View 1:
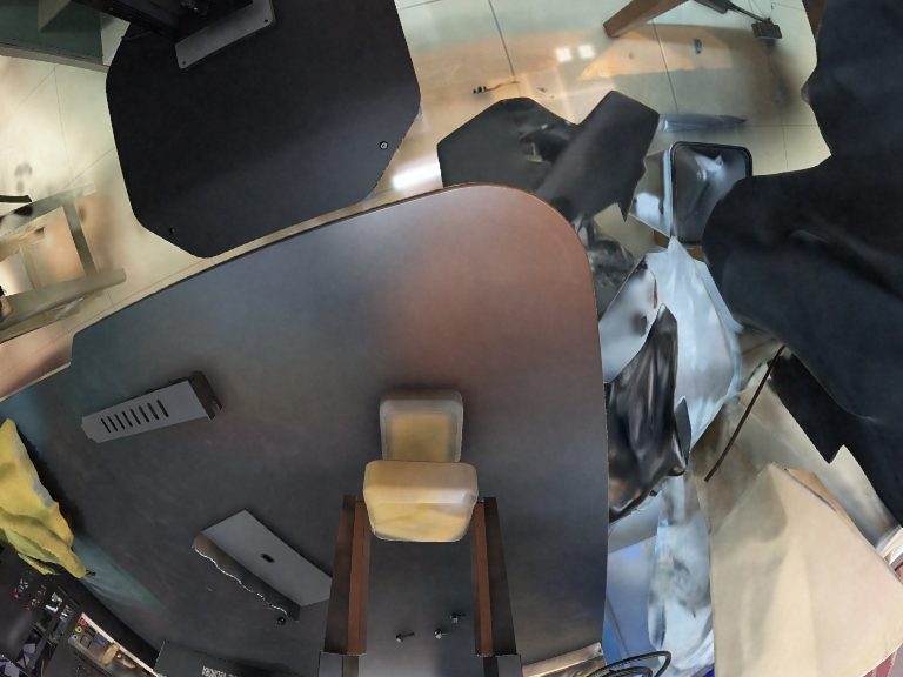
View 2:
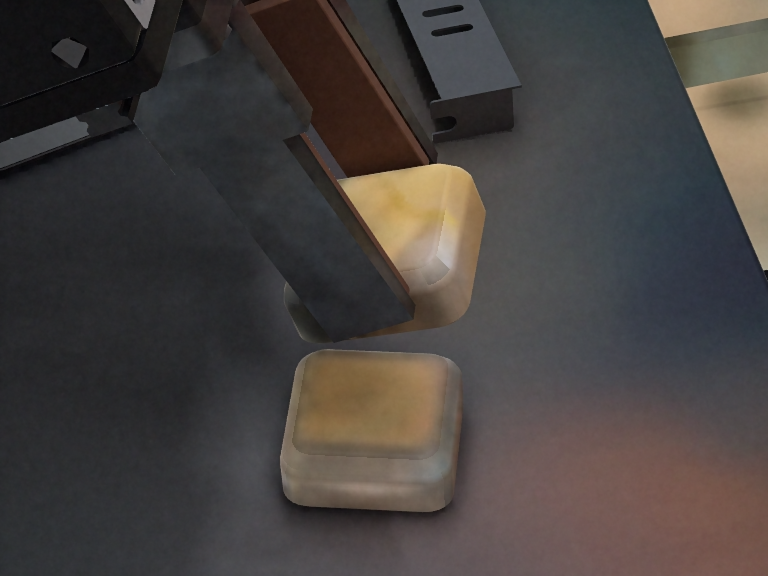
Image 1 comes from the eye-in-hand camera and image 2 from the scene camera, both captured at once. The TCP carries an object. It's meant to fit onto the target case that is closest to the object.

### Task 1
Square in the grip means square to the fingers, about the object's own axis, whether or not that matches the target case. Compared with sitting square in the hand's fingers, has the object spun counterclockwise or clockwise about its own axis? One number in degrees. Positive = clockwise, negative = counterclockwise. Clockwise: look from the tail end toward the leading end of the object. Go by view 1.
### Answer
2

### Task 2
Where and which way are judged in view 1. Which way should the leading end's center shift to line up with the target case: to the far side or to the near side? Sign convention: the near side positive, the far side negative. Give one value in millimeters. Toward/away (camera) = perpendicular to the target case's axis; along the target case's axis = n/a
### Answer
-6.4

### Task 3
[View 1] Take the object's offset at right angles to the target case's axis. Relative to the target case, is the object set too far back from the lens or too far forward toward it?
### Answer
Too far forward toward the lens, 6.4 mm.

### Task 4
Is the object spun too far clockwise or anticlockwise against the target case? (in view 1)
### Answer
clockwise

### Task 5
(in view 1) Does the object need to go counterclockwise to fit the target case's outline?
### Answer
Yes

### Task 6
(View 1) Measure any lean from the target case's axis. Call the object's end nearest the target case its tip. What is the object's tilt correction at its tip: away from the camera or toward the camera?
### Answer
The tip needs 16° away from the camera.
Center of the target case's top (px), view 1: (421, 440)
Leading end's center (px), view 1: (419, 488)
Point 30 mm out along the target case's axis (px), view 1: (420, 491)
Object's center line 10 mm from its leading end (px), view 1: (419, 515)
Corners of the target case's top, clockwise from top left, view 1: (382, 408), (459, 409), (456, 468), (386, 467)
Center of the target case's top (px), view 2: (370, 402)
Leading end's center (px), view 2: (394, 274)
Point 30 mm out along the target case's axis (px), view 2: (362, 292)
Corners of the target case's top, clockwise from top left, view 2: (304, 345), (454, 351), (440, 462), (284, 455)
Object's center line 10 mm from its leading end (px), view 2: (377, 236)
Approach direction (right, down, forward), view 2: [0.05, 0.72, 0.69]
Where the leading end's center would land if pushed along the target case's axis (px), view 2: (403, 403)
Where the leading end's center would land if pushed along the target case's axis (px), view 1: (420, 427)

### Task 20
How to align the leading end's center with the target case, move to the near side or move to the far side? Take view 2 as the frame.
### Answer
Far side

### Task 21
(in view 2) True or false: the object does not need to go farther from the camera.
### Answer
False

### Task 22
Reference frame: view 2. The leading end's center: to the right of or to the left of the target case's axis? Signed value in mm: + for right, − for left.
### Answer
6.3

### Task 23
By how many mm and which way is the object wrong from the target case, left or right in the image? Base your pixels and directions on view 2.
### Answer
6.3 mm right
